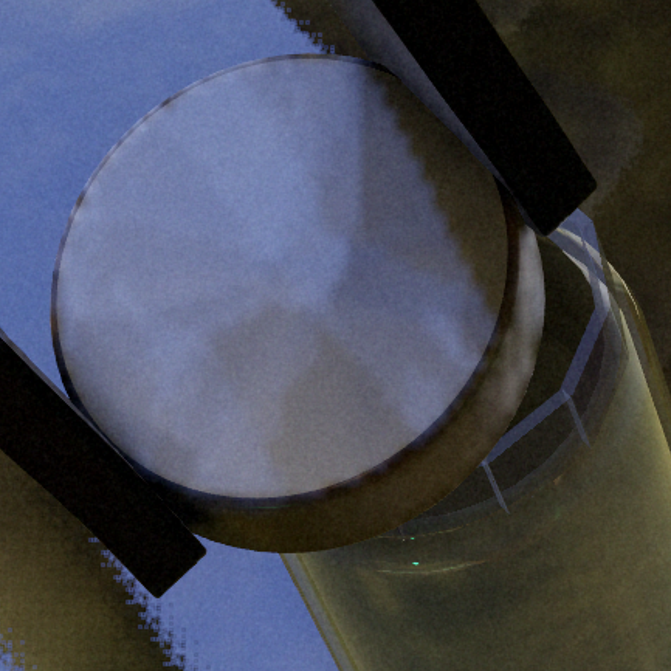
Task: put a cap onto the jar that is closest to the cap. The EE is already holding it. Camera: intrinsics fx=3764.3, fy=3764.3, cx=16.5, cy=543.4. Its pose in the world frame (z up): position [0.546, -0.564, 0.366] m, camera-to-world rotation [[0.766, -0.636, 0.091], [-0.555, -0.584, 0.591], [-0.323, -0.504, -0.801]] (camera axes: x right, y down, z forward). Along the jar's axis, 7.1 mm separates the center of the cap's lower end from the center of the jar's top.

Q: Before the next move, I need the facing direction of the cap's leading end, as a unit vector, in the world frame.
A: [0.12, 0.20, -0.97]

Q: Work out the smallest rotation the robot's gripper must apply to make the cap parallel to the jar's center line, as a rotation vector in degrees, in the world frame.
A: [-12, 7, 0]

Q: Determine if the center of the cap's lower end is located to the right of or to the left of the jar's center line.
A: Left

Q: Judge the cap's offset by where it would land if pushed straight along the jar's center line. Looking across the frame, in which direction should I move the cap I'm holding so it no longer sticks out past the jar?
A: To the right.

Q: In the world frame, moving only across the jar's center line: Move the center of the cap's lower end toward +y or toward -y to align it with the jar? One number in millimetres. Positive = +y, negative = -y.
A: -1

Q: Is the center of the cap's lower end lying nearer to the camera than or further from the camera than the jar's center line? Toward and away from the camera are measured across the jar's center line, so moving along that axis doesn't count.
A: Nearer

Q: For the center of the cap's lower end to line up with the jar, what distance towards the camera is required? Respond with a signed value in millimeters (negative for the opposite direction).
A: -2

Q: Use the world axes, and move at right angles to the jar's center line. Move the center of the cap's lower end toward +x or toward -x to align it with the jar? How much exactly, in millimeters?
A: 9 mm +x

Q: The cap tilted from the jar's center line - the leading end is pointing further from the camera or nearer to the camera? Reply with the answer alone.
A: Further

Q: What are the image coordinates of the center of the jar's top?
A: (406, 314)

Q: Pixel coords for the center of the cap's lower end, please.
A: (309, 324)

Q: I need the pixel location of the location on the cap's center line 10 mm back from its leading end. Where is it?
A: (284, 286)

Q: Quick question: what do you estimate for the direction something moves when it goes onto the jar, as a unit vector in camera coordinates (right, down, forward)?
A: [0.32, 0.50, 0.80]

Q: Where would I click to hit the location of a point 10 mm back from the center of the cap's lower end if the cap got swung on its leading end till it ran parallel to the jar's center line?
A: (280, 263)

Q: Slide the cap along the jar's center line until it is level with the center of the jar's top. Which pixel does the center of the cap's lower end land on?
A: (328, 365)
